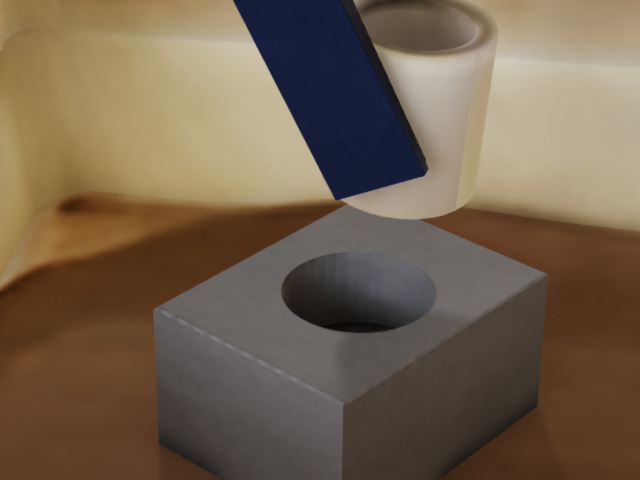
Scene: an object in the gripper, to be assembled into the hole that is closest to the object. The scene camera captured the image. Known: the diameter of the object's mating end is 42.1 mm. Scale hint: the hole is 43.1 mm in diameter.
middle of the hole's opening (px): (358, 290)
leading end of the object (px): (398, 180)
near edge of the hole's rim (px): (356, 332)
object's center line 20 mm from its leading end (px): (406, 115)
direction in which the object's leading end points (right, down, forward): [-0.08, 0.84, 0.53]
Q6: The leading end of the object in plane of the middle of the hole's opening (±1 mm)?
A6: no
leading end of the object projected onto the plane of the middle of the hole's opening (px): (395, 279)
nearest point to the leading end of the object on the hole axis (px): (361, 190)
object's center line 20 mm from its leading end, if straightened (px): (400, 114)
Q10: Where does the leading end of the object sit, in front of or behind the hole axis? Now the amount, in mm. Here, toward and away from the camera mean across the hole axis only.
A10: 7 mm behind
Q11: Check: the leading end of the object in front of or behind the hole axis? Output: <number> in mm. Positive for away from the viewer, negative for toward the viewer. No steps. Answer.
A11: 7
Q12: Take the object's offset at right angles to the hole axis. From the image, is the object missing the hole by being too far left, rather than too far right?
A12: No
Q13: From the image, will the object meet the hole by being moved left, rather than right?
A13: Yes
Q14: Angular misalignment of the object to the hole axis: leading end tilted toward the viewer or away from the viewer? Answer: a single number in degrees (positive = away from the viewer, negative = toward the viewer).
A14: 2.2
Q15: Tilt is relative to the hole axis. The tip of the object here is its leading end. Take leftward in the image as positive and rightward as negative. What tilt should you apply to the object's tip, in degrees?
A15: -4.4°
